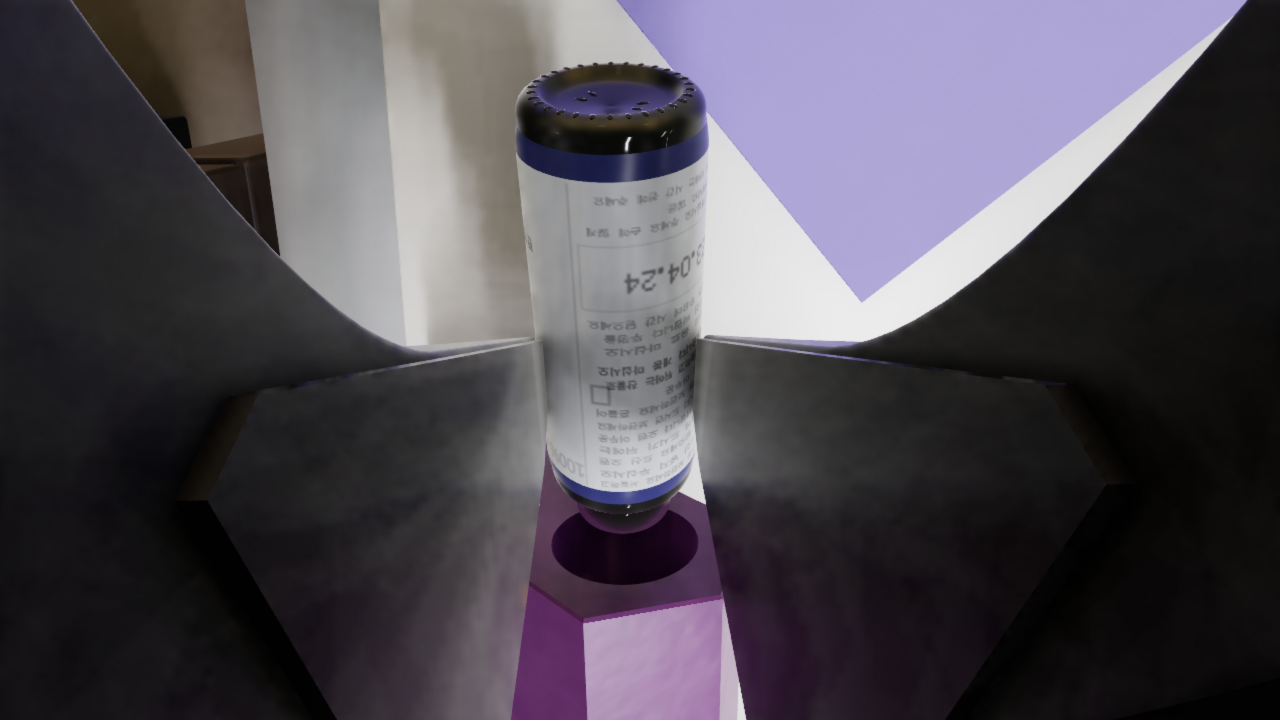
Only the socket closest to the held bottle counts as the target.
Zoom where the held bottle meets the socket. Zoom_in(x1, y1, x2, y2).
zoom_in(330, 0, 1040, 710)
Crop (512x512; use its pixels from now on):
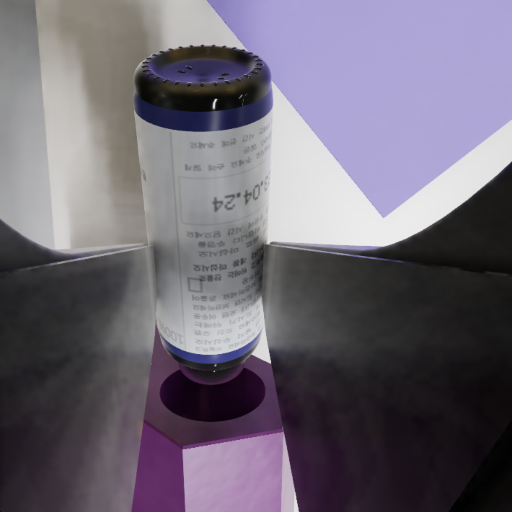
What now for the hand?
Tilt the held bottle's tail end 16° further from the camera, pivoting on its leading end. Shift the held bottle 2 mm further from the camera. Then slide it straight in.
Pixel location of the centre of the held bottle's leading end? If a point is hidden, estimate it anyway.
(211,358)
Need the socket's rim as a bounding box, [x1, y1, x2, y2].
[159, 362, 265, 421]
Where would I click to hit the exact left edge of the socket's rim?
(159,391)
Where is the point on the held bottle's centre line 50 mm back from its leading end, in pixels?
(205,171)
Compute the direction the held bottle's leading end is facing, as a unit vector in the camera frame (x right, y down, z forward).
[0.01, 0.80, 0.60]
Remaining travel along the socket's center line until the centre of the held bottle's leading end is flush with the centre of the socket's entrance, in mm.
10 mm
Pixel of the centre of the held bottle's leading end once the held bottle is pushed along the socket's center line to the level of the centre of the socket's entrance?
(212,393)
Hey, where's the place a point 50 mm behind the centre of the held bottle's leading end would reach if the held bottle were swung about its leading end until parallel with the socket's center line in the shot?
(207,147)
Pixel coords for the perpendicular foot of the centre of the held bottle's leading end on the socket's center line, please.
(211,354)
